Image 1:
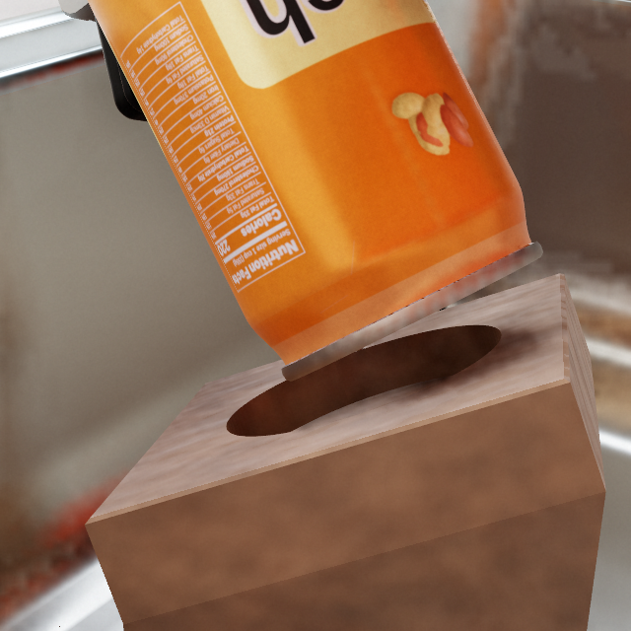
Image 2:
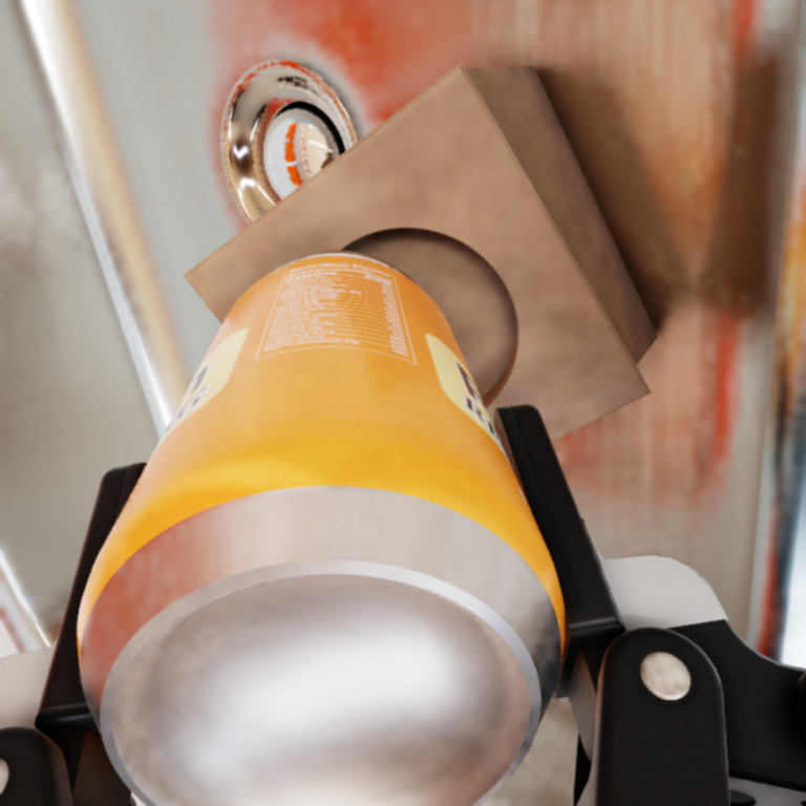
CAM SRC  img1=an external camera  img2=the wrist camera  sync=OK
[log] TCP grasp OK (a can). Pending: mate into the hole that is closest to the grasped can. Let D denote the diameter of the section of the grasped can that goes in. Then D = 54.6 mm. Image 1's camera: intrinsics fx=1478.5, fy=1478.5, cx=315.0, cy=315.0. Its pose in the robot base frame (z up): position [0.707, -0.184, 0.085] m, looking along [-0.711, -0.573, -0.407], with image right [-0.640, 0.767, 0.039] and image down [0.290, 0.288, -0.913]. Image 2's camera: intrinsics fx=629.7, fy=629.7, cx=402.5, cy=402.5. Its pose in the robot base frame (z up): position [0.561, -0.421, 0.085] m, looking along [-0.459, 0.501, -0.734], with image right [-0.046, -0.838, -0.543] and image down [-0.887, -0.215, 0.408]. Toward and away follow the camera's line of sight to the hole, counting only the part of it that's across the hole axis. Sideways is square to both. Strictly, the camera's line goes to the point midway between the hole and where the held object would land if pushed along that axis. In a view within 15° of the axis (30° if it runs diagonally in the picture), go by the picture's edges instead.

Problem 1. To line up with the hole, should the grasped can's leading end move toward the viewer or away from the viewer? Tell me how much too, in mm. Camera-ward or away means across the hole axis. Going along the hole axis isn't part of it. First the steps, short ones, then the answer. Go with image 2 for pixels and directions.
Image 2: leading end at (339, 356), hole at (408, 338)
Image 1: leading end at (415, 319), hole at (362, 378)
Let g be the gap along the axis, d the offset away from image 2's camera, and s the offset to the right in image 2
s ≈ -13.5 mm
In image 2 it looks 10.2 mm out along the axis: 0.34 g + 0.93 d + 0.11 s = 10.2
In image 1 it looks 7.1 mm out along the axis: 0.98 g + 0.06 d + 0.2 s = 7.1
Solving: g = 9.4 mm, d = 9.1 mm
Final answer: Toward, 9.1 mm
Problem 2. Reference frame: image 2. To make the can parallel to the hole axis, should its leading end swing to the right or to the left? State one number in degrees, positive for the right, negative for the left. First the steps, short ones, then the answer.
Leading end at (339, 356)
50 mm back along its center line: (335, 461)
If it were straight, that would be at (276, 454)
The difference has a component of 56.3 px to the right
At about 5.67 px/mm, that's 56.3 / 5.67 = 9.9 mm
Its back end leans asin(9.9 / 50) = 11° that way, so its leading end points to the left
Final answer: +11
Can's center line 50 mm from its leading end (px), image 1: (294, 78)
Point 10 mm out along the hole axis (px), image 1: (345, 329)
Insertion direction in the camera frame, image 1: [0.33, 0.93, 0.16]
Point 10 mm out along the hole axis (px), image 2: (403, 352)
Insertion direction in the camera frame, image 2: [0.13, -0.41, 0.90]
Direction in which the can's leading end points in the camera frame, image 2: [-0.08, -0.44, 0.89]
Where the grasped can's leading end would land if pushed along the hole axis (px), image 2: (346, 344)
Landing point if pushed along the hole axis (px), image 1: (431, 365)
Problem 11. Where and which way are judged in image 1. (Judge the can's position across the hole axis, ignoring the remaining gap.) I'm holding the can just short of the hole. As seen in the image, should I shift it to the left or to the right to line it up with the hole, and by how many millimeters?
To the left, 13.1 mm
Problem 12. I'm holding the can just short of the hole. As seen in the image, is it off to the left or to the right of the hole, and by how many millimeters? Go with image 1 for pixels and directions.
To the right, 13.1 mm
